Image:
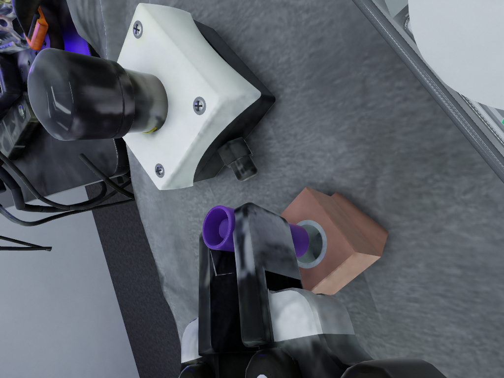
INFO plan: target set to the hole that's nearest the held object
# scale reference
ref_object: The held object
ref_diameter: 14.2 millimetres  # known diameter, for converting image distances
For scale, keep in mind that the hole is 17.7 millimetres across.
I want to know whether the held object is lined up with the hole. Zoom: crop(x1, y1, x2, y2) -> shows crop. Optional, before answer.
crop(150, 150, 350, 350)
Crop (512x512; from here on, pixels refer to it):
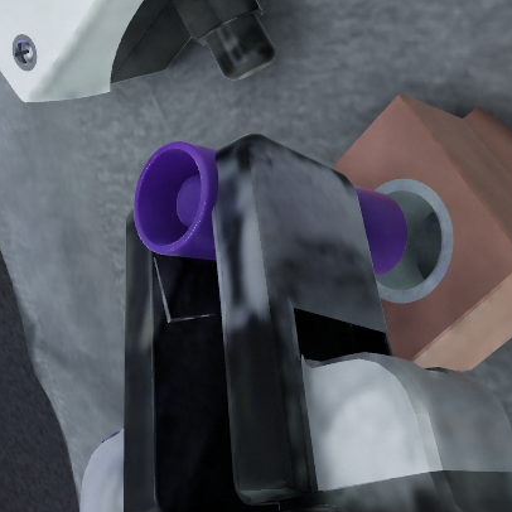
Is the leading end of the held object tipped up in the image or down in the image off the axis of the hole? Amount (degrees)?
0 deg
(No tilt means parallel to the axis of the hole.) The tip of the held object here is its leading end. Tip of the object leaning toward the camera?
No
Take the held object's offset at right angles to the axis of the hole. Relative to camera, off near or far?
Near
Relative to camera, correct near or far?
Far
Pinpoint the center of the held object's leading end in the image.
(371, 233)
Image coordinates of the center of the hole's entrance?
(399, 239)
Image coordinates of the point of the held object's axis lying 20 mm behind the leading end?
(296, 220)
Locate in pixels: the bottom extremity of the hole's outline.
(392, 289)
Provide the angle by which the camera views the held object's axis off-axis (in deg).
33
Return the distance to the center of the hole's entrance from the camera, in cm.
12.5 cm
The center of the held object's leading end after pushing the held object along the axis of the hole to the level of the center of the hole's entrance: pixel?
(408, 240)
